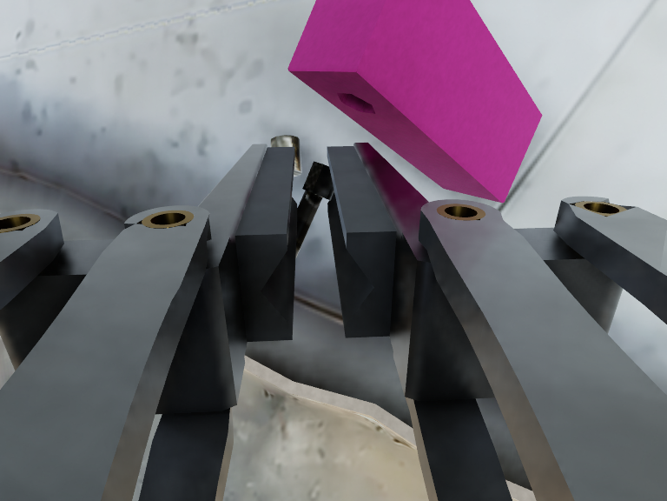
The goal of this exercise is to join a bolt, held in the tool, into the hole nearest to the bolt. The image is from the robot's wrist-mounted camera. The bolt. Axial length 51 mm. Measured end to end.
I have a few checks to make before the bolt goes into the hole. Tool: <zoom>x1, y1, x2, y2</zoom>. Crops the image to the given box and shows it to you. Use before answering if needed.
<zoom>170, 0, 450, 280</zoom>
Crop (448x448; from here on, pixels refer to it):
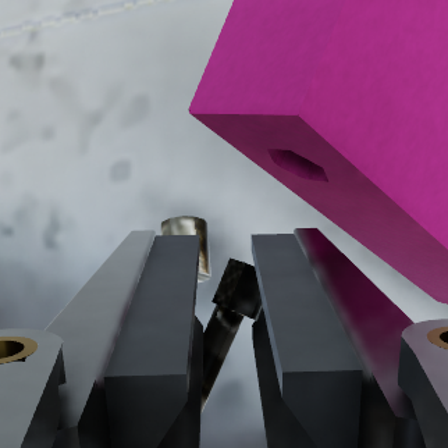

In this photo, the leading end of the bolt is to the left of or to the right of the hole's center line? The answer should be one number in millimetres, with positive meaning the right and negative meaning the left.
-0.3

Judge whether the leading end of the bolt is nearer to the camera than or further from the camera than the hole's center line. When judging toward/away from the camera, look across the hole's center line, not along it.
nearer

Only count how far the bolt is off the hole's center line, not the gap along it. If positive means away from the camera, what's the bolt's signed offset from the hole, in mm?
-2.0 mm
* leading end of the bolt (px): (253, 267)
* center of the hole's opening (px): (298, 165)
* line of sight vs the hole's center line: 73 degrees
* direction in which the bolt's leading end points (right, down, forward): [0.40, -0.91, -0.08]
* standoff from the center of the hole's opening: 20.3 mm
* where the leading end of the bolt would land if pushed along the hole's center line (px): (297, 161)
